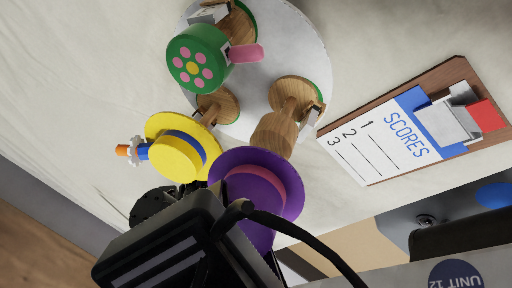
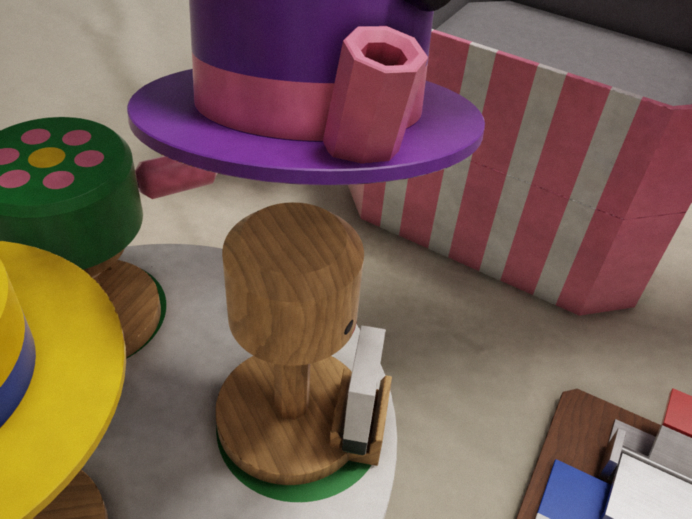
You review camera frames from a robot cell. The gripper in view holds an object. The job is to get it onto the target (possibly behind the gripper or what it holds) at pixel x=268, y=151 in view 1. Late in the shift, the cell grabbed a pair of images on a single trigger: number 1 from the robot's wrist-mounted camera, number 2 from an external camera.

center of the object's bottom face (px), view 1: [255, 189]
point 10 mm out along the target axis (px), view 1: [264, 159]
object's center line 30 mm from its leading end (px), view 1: [243, 216]
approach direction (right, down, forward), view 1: [0.34, -0.64, 0.69]
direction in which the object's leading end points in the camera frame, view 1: [0.27, -0.46, 0.85]
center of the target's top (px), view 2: [293, 236]
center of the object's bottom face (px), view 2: [308, 116]
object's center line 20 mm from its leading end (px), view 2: [312, 21]
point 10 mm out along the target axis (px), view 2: [294, 206]
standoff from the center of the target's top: 39 mm
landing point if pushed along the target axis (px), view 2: [305, 245]
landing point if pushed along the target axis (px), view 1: [270, 155]

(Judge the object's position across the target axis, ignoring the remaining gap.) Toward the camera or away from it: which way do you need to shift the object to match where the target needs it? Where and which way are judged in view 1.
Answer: Toward

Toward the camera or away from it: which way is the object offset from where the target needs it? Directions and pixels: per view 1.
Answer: Away

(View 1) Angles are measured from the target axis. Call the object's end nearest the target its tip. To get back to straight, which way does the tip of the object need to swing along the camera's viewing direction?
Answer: Toward the camera

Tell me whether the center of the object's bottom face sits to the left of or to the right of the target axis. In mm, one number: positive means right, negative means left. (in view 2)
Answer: 3

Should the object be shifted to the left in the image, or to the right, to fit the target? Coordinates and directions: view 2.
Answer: It should be shifted to the left.

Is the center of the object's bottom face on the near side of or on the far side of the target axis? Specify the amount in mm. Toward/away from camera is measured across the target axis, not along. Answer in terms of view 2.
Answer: near side, 4 mm

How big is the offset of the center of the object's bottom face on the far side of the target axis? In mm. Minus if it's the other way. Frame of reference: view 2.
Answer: -4
